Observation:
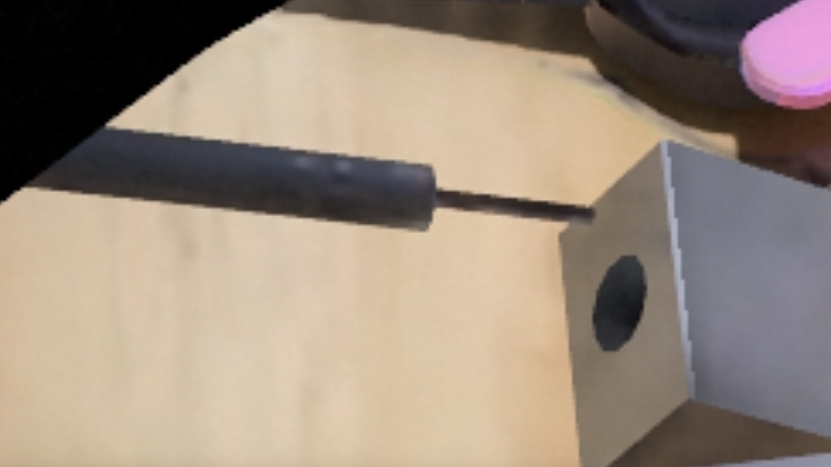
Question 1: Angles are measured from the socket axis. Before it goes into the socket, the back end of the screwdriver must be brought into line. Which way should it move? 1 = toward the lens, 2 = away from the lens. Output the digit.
1
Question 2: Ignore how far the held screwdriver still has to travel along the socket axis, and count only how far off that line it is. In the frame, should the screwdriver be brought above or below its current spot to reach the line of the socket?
Below
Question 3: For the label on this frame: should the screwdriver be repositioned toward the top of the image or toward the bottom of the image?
Bottom
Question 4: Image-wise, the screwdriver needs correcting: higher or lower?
Lower
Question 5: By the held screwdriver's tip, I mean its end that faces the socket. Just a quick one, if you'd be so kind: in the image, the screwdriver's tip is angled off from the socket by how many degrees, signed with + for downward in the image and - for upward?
-9°
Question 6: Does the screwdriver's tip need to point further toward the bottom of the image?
Yes
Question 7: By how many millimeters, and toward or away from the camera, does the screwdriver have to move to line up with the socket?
6.0 mm toward the camera.
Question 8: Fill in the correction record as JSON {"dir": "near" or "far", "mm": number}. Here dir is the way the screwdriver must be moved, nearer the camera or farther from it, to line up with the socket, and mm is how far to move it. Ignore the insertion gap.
{"dir": "near", "mm": 6.0}
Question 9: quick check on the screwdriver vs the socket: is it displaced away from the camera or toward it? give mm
away from the camera, 6.0 mm
